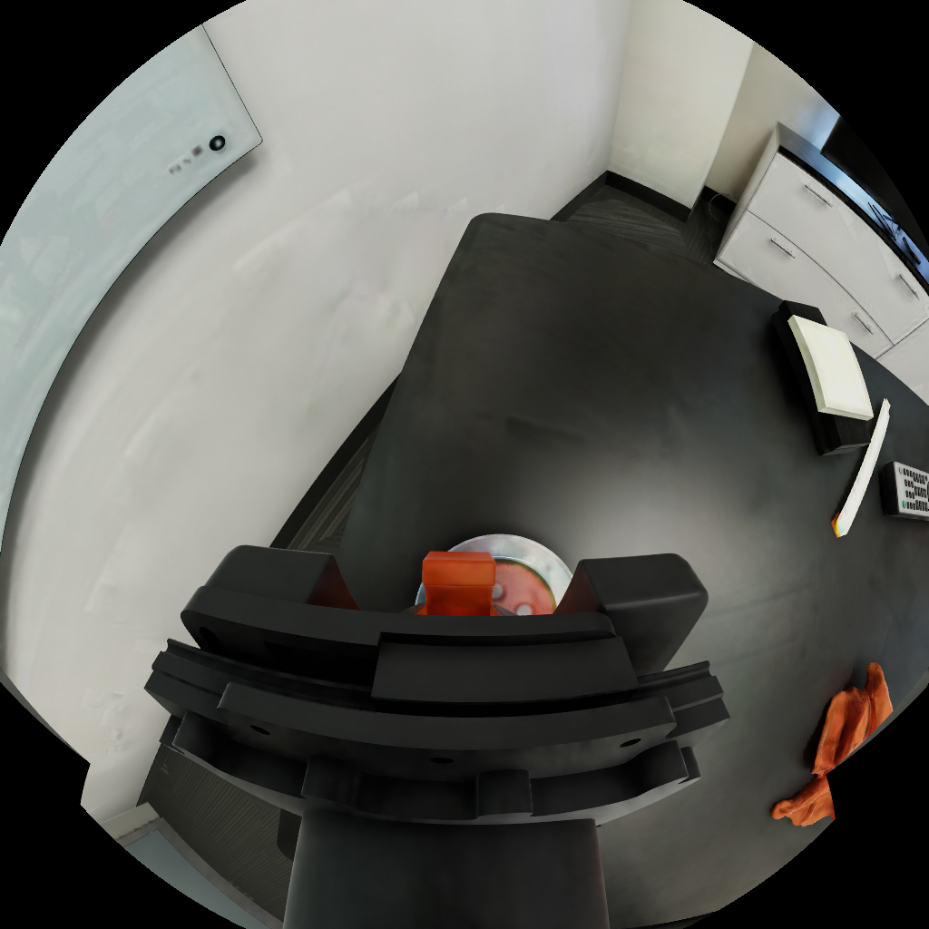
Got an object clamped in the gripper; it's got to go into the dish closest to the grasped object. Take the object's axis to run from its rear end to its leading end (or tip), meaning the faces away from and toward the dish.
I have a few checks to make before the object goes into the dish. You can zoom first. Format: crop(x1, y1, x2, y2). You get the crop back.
crop(250, 430, 670, 850)
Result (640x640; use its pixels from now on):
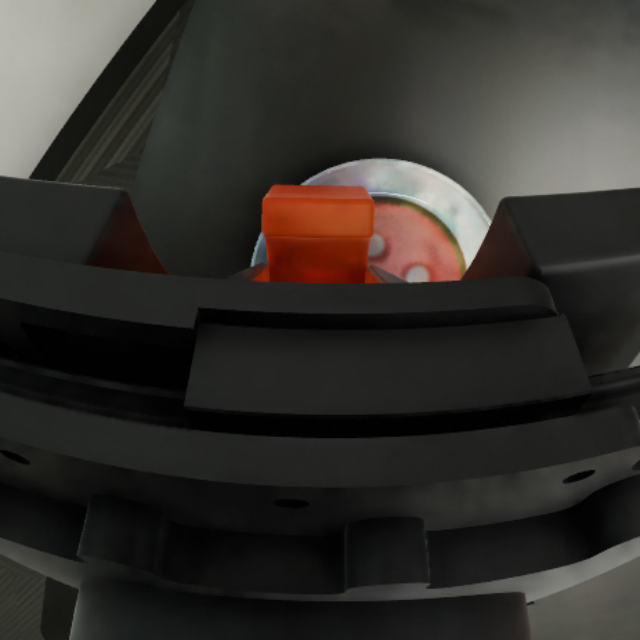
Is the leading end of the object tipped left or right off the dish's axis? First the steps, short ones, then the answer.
Leading end at (317, 276)
10 mm back along its center line: (317, 286)
If it were straight, that would be at (313, 281)
The difference has a component of 3.8 px right
At about 3.27 px/mm, that's 3.8 / 3.27 = 1.2 mm
Its rear end leans asin(1.2 / 10) = 7° that way, so its leading end points left
Answer: Left
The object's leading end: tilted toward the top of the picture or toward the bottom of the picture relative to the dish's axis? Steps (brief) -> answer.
Leading end at (317, 276)
10 mm back along its center line: (317, 286)
If it were straight, that would be at (313, 281)
The difference has a component of 4.7 px toward the bottom of the picture
At about 3.15 px/mm, that's 4.7 / 3.15 = 1.5 mm
Its rear end leans asin(1.5 / 10) = 9° that way, so its leading end points toward the top of the picture
Answer: Up
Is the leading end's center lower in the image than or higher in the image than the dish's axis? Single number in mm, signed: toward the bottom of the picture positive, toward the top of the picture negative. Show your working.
Leading end at (317, 276), dish at (377, 287)
Gap along the axis ≈ 7.2 mm
Pushed straight in, it lands at (320, 273)
Its miss has a component of 13.9 px toward the top of the picture
Scale that way ≈ 2.88 px/mm
Offset = 13.9 / 2.88 = 4.8 mm
Answer: -4.8
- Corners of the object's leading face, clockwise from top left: (271, 183), (365, 185), (360, 359), (271, 358)
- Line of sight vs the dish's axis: 10°
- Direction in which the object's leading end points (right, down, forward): [-0.01, 0.12, 0.99]
